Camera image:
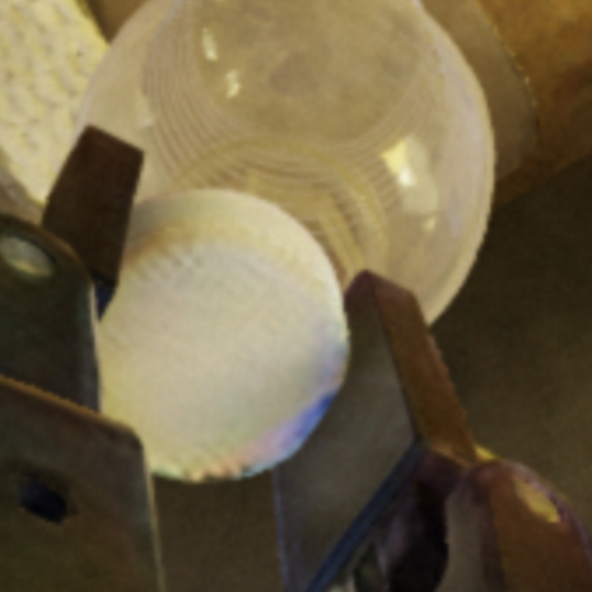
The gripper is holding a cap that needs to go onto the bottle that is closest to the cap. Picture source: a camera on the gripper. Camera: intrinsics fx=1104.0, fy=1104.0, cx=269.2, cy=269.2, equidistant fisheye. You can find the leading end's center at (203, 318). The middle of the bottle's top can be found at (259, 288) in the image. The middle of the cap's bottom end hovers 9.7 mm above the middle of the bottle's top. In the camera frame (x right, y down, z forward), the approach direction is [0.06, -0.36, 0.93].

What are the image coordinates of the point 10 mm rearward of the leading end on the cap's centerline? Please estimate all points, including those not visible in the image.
(203, 361)
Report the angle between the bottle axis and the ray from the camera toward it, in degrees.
23
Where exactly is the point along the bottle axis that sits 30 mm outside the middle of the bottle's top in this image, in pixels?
(234, 416)
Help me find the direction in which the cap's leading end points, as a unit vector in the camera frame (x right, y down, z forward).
[-0.05, -0.38, 0.92]
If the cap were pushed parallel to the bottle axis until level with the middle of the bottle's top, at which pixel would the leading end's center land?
(213, 284)
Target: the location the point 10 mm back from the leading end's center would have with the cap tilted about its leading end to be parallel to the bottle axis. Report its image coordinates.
(191, 360)
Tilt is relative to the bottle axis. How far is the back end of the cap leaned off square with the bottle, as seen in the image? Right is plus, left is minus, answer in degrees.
7°
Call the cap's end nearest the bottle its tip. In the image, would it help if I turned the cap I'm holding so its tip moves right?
Yes
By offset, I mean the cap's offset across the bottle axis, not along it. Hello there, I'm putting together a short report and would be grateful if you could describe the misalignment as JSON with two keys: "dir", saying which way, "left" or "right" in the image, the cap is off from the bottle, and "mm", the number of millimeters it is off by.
{"dir": "left", "mm": 5.1}
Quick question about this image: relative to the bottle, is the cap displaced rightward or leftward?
It's displaced leftward.
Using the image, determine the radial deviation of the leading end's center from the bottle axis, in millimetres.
5.2
